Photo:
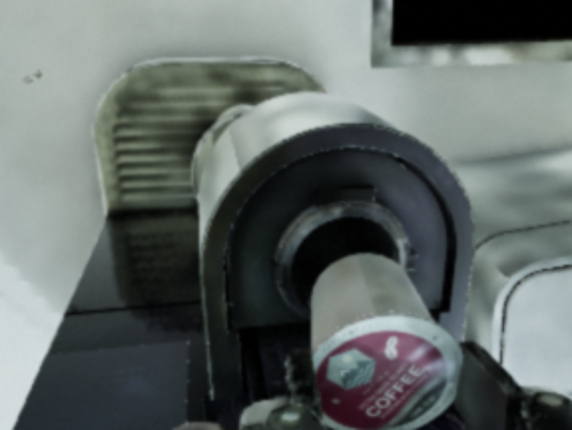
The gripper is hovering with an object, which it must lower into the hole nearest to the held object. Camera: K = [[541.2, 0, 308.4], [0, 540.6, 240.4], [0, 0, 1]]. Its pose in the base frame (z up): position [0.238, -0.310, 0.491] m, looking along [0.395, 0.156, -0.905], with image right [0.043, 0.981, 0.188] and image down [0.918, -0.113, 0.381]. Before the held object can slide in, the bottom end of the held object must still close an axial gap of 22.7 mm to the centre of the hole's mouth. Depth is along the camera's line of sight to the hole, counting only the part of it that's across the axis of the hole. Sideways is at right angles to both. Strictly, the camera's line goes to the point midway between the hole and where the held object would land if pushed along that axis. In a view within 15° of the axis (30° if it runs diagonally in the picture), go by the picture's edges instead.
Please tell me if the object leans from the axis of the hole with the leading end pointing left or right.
right
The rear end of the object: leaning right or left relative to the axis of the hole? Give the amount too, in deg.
9° left
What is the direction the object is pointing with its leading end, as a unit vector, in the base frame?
[-0.12, 0.12, -0.99]
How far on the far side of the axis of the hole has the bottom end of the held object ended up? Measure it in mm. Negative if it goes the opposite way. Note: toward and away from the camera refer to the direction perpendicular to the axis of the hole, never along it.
-0.1
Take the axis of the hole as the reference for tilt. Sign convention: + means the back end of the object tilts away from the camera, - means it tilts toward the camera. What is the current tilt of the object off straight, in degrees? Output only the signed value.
+3
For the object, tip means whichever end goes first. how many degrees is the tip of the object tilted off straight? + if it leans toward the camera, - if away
+3°
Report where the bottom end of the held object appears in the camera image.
[361, 294]
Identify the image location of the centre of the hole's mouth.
[346, 269]
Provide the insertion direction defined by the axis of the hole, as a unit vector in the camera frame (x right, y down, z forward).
[-0.19, -0.38, 0.91]
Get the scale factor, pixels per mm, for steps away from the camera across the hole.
2.1
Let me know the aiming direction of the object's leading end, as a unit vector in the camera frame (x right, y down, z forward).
[-0.08, -0.50, 0.86]
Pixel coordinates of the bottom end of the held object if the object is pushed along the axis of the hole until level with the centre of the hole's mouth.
[345, 268]
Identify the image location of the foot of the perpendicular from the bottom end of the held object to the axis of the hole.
[361, 295]
